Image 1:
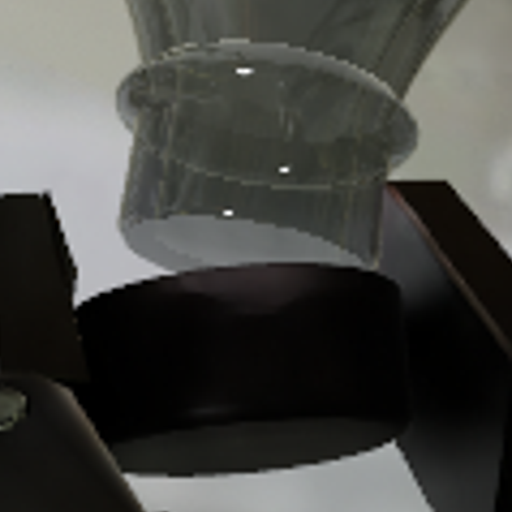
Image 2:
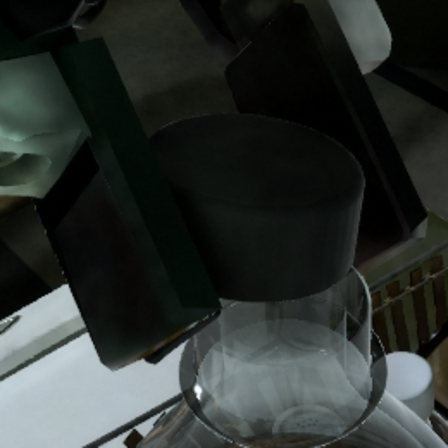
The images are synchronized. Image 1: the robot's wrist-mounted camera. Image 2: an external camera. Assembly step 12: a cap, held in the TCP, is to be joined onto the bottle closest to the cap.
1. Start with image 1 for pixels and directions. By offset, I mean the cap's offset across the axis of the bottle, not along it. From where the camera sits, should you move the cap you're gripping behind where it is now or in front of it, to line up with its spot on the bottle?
Behind
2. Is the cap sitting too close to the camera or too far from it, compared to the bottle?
Too close
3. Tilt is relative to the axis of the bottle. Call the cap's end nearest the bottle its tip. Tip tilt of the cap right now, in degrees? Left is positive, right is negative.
+14.7°
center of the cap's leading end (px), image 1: (232, 309)
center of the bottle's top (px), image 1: (243, 258)
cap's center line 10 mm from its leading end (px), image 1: (241, 419)
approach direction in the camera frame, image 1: [0.23, -0.89, 0.38]
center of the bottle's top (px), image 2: (277, 295)
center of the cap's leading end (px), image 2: (242, 241)
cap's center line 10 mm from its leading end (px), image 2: (250, 175)
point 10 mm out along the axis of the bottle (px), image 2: (273, 238)
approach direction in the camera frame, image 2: [0.08, 0.83, 0.56]
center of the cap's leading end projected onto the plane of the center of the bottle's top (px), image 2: (245, 277)
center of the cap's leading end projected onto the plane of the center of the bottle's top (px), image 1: (245, 240)
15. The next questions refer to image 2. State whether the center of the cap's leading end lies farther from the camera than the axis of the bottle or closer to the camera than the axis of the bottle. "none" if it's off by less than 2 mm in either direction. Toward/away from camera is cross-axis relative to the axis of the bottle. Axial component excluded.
farther
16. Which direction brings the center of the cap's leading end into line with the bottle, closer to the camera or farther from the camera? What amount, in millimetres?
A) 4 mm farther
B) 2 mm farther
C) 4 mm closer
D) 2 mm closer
C
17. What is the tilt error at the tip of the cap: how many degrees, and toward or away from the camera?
10.2° toward the camera
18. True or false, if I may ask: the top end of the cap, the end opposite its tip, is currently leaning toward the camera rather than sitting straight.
False
